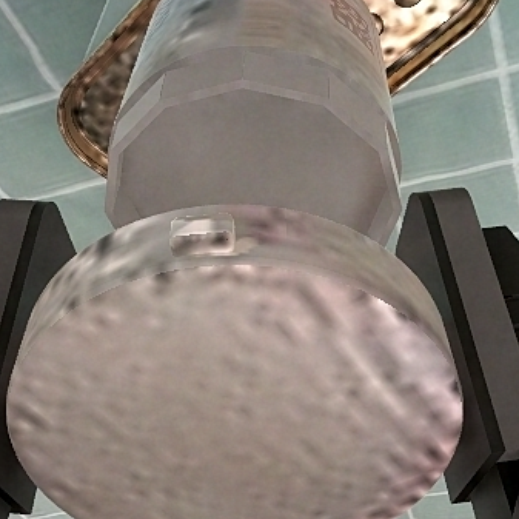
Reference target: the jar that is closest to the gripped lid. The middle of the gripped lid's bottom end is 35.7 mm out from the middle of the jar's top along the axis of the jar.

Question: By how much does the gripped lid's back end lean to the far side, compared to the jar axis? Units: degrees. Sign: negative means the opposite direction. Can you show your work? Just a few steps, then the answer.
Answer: Leading end at (237, 377)
10 mm back along its center line: (236, 437)
If it were straight, that would be at (231, 443)
The difference has a component of 5.7 px to the near side
At about 4.44 px/mm, that's 5.7 / 4.44 = 1.3 mm
Its back end leans asin(1.3 / 10) = 7° that way, so its leading end points to the far side
=> -7

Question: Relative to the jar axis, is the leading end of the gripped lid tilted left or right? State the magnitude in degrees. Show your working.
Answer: Leading end at (237, 377)
10 mm back along its center line: (236, 437)
If it were straight, that would be at (231, 443)
The difference has a component of 4.3 px right
At about 8.23 px/mm, that's 4.3 / 8.23 = 0.5 mm
Its back end leans asin(0.5 / 10) = 3° that way, so its leading end points left
=> Left, 3°

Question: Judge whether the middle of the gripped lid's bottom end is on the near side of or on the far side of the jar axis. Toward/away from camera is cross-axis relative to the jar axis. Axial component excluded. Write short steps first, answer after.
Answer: Leading end at (237, 377), jar at (251, 210)
Gap along the axis ≈ 35.7 mm
Pushed straight on, it lands at (251, 199)
Its miss has a component of 11.5 px to the near side
Scale that way ≈ 4.67 px/mm
Offset = 11.5 / 4.67 = 2.5 mm
=> Near side

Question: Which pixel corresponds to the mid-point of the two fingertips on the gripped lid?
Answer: (235, 241)

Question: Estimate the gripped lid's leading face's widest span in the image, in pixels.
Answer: 423 px

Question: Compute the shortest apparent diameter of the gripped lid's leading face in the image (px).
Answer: 297 px

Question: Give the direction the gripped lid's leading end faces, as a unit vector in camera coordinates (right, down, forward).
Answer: [-0.02, -0.64, 0.76]

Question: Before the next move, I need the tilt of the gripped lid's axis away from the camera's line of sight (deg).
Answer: 46°
